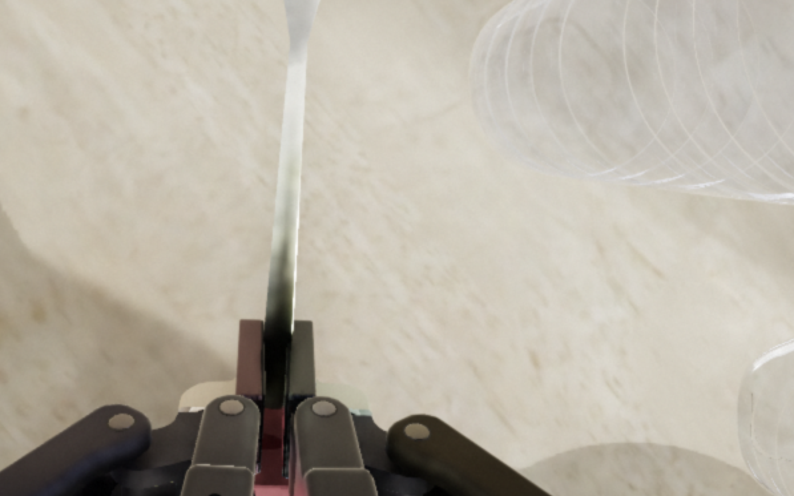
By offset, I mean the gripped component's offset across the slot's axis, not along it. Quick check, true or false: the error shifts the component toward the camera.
False
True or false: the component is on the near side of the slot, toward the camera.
False
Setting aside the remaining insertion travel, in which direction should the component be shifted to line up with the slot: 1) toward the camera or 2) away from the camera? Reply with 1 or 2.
1
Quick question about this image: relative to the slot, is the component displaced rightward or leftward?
It's displaced rightward.
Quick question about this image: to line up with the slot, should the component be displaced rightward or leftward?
It should be displaced leftward.
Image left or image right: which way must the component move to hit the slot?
Image left
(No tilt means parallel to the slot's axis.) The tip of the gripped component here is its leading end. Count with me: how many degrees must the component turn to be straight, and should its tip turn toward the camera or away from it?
6 degrees, away from the camera.
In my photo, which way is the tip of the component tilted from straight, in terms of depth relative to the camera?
Toward the camera
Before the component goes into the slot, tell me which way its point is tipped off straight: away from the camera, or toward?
Toward
